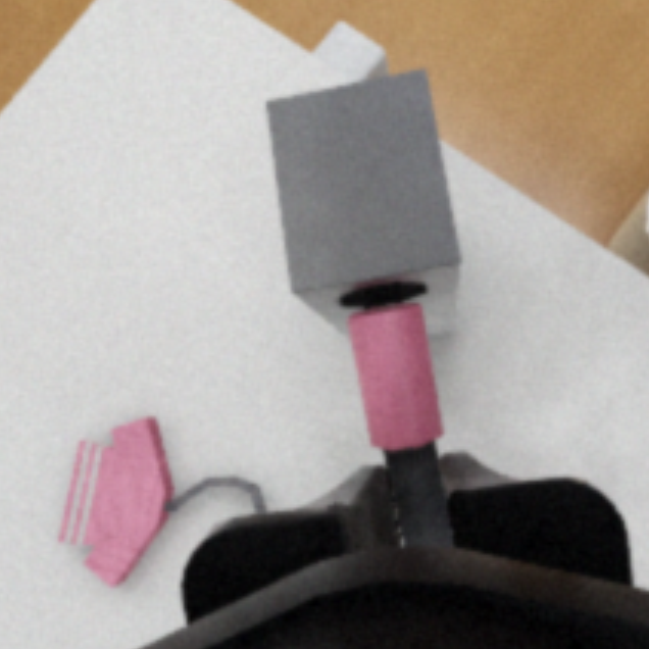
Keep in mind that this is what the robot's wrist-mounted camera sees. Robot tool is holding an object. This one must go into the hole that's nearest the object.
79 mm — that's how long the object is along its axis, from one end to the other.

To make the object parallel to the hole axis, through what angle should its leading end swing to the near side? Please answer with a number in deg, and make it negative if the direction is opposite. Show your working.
If it were straight, the object would be seen about 78° from end-on
It's seen about 94° from end-on
Its tail end leans 94 - 78 = 16° to the far side, so its leading end points to the near side
Final answer: -16
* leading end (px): (384, 308)
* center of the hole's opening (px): (382, 295)
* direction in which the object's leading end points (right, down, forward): [-0.18, -0.98, -0.12]
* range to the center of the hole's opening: 14.9 cm
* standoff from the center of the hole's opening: 4.5 mm
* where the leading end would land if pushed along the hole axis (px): (381, 291)
